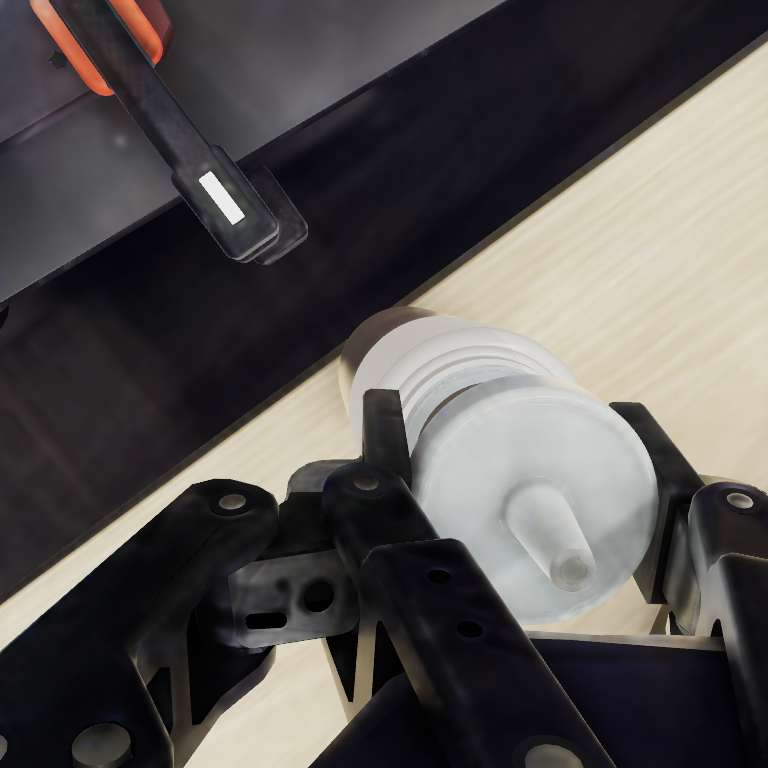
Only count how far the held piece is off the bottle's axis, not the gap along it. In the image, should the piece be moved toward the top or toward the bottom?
Top
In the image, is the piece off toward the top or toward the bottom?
Bottom
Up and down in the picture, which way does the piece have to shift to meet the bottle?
Up
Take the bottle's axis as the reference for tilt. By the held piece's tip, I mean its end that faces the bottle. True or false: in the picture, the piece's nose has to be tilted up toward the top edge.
False
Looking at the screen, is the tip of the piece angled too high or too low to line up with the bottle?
Too high
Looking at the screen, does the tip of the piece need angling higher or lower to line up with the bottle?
Lower
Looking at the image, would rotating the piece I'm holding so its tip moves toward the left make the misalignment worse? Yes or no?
No
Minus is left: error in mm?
1.1 mm
